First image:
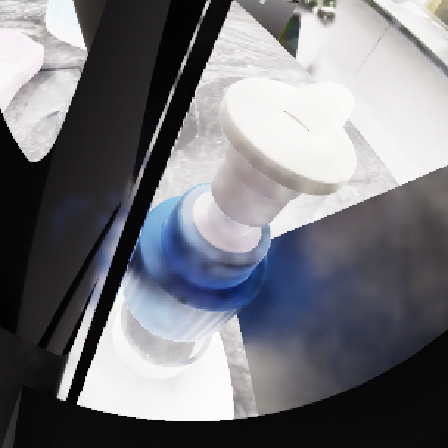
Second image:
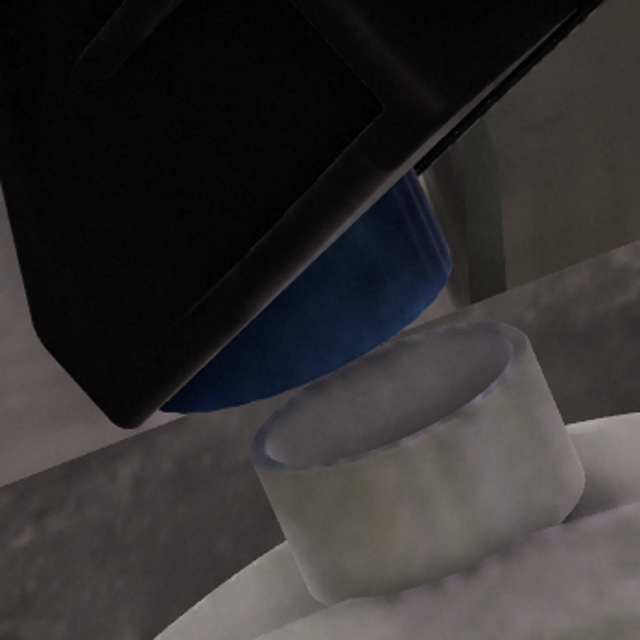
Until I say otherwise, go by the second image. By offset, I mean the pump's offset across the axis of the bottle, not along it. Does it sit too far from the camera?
Yes.
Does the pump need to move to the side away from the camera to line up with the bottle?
No
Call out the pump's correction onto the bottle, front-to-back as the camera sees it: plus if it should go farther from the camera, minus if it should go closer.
-3.8 mm
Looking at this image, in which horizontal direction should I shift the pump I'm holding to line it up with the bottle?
To the right.
